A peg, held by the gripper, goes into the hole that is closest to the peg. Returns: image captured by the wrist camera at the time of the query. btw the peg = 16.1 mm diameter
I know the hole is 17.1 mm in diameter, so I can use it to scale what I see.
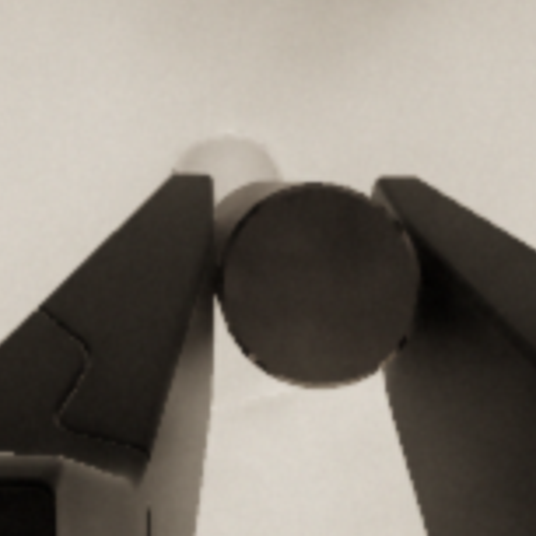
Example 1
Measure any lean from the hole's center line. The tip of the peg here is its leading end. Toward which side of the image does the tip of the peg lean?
Right

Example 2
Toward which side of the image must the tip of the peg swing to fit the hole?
Left

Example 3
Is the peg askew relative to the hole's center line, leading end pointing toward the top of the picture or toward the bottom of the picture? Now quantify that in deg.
9° down

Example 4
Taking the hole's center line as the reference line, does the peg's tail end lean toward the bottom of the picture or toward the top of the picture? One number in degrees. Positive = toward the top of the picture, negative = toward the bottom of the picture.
9

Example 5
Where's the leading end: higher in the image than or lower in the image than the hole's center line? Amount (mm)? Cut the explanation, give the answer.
2.0 mm lower

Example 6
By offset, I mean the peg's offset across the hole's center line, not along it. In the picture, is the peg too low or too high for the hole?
It's too low in the picture.
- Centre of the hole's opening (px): [226, 189]
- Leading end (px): [268, 246]
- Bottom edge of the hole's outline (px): [226, 246]
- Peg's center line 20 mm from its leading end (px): [284, 258]
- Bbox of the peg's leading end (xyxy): [202, 180, 334, 313]
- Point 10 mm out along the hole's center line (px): [234, 201]

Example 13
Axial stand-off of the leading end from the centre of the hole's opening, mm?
Hard to tell when looking along the axis: probably 26 to 44 mm. A side view would help.
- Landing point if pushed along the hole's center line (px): [238, 202]
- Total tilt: 10°
